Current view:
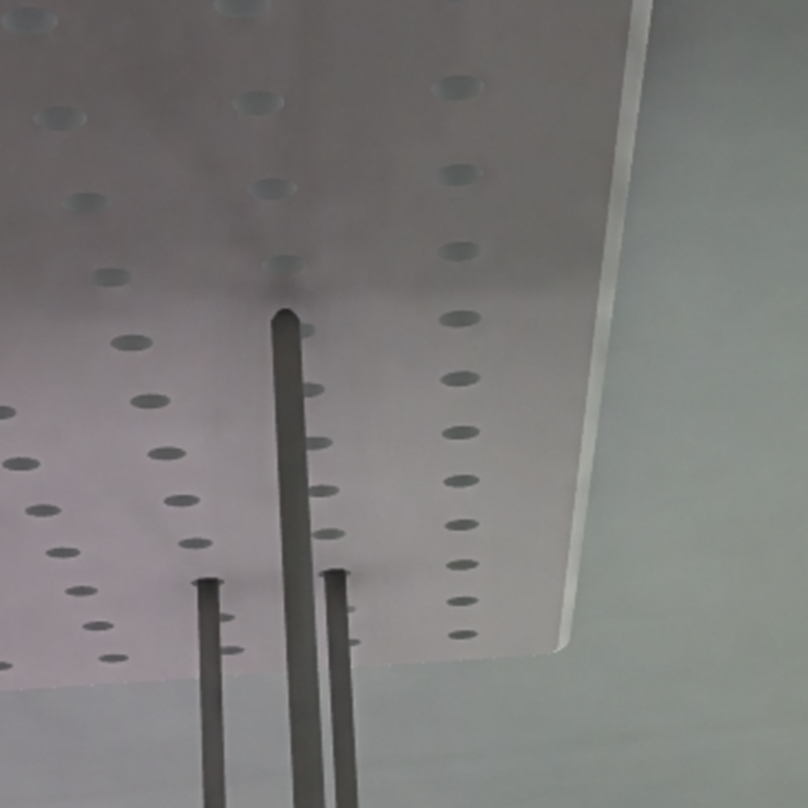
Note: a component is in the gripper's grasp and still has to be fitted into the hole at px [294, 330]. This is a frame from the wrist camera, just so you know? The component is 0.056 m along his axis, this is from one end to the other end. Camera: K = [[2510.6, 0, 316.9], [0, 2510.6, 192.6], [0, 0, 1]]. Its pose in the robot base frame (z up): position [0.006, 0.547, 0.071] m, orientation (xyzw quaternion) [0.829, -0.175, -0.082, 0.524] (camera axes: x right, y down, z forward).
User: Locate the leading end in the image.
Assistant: (284, 311)
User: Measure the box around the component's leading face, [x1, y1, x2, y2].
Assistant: [270, 305, 299, 317]
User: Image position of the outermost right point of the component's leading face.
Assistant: (299, 310)
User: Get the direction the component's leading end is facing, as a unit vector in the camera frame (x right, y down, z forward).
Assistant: [-0.05, -0.89, 0.45]
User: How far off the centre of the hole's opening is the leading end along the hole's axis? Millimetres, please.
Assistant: 0.9 mm
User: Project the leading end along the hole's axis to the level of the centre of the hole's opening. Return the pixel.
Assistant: (284, 297)
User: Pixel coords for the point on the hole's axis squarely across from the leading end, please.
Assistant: (295, 344)
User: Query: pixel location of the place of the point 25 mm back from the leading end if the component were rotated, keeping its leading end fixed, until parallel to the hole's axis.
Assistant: (304, 738)
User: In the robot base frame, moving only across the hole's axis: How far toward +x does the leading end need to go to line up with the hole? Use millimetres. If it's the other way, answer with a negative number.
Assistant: -1.4
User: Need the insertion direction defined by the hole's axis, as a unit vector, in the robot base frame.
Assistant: [0.00, 0.00, -1.00]
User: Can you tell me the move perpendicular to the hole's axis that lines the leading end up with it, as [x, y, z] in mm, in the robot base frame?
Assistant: [-1.4, -4.9, 0.0]
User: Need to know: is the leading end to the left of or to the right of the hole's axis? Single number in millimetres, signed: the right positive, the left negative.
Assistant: -0.5
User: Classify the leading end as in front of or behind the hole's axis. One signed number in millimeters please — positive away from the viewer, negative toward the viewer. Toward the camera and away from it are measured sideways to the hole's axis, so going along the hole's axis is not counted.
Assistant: -5.0
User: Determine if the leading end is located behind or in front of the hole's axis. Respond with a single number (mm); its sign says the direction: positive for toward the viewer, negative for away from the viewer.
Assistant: +5.0
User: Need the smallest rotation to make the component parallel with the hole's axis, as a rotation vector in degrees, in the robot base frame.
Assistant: [1, -1, 0]
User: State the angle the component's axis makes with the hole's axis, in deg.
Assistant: 1 degree
